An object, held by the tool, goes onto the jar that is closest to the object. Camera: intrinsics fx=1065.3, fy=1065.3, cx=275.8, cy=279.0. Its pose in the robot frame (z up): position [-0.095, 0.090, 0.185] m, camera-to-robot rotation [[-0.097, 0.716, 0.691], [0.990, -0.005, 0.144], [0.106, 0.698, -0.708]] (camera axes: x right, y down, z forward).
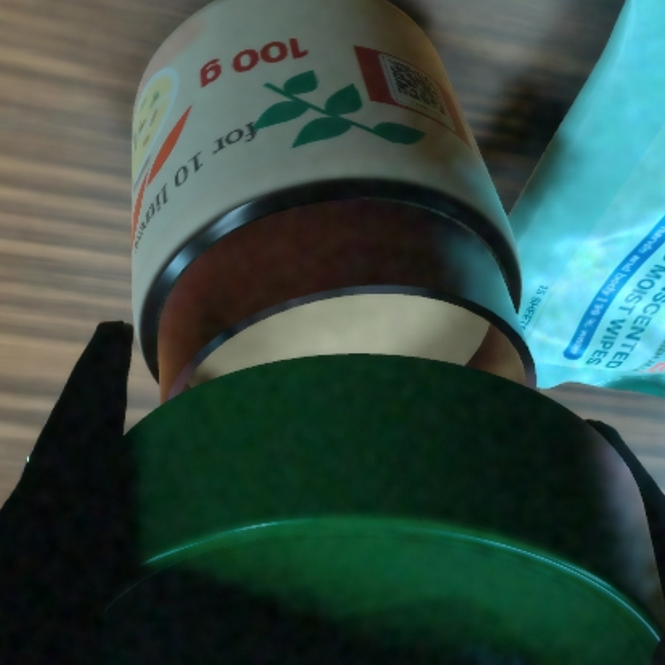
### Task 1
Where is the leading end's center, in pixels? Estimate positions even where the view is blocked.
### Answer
(361, 548)
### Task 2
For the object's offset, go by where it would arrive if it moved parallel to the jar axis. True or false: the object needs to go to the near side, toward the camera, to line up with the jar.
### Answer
False
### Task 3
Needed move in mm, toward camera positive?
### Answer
-17.7 mm
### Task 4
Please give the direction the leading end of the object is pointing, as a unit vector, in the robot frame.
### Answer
[0.06, 0.17, -0.98]
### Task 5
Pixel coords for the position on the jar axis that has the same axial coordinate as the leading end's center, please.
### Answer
(388, 613)
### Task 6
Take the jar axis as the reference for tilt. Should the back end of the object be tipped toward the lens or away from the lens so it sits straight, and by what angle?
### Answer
Away from the lens, 5.7°
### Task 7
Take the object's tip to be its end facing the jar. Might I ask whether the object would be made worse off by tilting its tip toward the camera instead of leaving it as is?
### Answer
No
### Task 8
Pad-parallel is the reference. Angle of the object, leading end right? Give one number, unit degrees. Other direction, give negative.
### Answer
3.0
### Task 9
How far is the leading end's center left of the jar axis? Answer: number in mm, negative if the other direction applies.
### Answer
1.8
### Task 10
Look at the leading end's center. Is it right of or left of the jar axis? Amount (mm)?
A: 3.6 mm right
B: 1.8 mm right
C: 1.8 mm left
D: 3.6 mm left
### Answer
C
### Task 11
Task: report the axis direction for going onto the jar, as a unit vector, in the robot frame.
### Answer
[0.00, 0.00, -1.00]
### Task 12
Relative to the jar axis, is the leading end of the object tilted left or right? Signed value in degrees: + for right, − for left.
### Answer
8.8
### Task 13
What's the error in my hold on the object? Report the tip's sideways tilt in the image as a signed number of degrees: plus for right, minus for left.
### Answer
8.8°
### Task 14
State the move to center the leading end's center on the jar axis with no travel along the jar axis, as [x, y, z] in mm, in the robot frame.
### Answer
[16.7, 6.3, 0.0]
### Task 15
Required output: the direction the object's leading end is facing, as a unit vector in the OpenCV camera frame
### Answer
[0.06, -0.65, 0.76]
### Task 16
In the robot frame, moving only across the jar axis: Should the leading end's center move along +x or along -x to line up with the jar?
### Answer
+x
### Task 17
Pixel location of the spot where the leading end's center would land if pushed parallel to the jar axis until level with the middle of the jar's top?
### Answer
(324, 348)
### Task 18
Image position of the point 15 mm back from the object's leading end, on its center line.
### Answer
(361, 660)
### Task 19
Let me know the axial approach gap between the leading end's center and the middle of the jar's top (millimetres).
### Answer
33.1 mm
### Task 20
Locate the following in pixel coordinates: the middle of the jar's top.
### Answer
(350, 419)
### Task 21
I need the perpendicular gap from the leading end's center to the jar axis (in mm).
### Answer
17.8 mm
